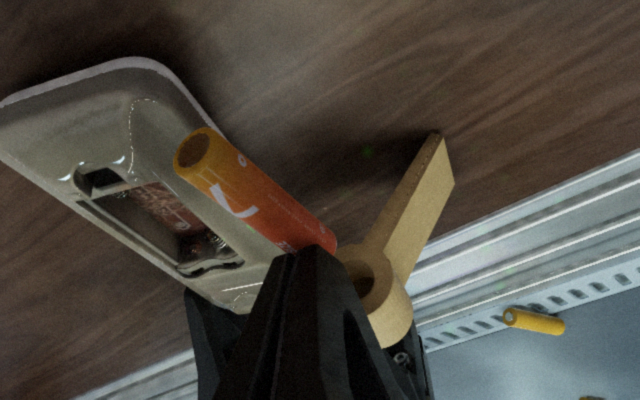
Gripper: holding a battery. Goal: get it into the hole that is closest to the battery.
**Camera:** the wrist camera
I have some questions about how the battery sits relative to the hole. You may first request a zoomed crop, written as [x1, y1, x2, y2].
[200, 160, 440, 400]
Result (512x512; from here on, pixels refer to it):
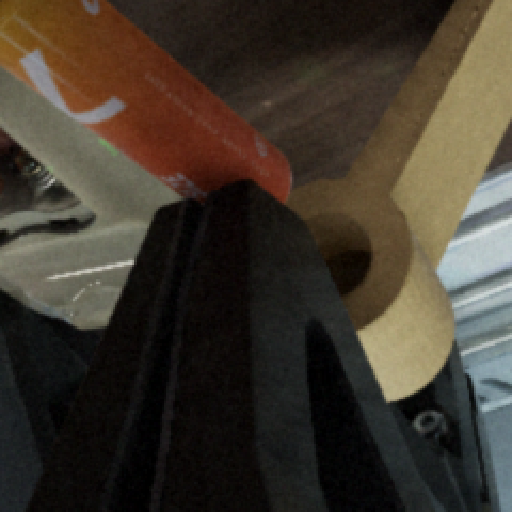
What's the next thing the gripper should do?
Tilt the battery's tail end 12° right, pivoting on its leading end. Shift the battery 3.7 mm toward the top of the picture. Then push it straight in.
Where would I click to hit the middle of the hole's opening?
(326, 256)
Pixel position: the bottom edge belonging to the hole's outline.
(328, 301)
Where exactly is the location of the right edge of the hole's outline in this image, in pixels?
(372, 249)
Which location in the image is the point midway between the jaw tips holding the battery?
(238, 226)
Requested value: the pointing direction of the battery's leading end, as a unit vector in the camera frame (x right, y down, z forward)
[0.51, 0.47, 0.72]
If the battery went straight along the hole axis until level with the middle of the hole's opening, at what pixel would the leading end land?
(328, 282)
